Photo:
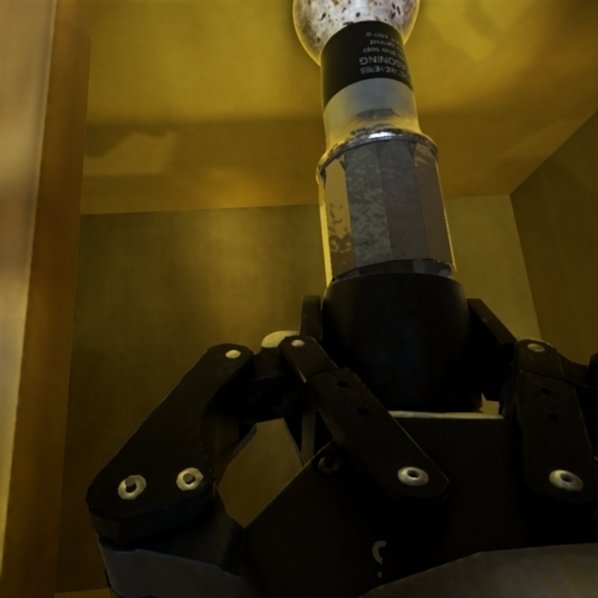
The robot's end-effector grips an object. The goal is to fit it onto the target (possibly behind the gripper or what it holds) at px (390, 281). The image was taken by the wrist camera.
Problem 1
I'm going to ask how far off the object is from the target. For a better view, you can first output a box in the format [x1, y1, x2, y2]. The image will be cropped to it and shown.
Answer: [240, 190, 490, 440]
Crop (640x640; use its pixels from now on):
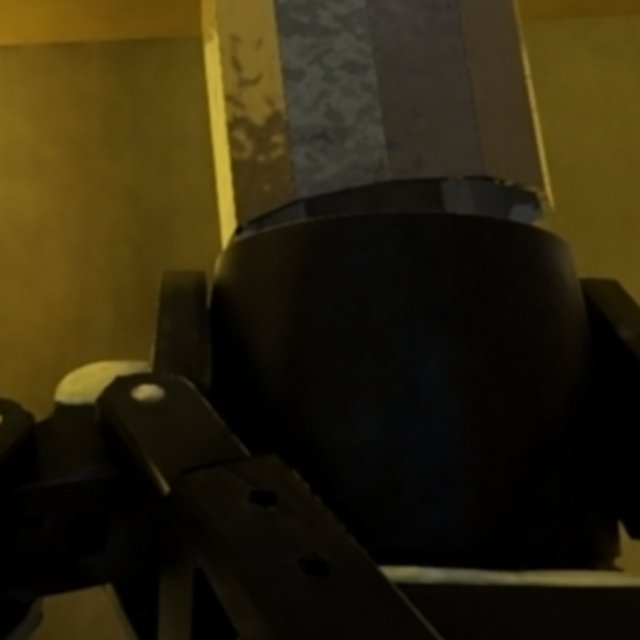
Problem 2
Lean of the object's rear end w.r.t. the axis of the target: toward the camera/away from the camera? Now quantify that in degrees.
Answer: 0 deg
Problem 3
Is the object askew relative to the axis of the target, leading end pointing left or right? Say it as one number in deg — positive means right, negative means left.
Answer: 6
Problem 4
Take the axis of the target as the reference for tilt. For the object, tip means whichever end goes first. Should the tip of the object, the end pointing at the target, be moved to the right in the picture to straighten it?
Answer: No
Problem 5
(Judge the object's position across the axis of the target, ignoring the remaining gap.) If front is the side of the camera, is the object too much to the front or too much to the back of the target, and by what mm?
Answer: Too much to the front, 6 mm.
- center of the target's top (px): (384, 233)
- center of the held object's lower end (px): (388, 259)
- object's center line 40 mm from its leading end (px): (396, 536)
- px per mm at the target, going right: 6.6
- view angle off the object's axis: 76 deg
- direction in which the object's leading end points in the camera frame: [0.02, -0.97, 0.23]
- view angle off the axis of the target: 74 deg
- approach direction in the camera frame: [-0.07, -0.96, 0.26]
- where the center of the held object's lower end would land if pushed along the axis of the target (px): (383, 222)
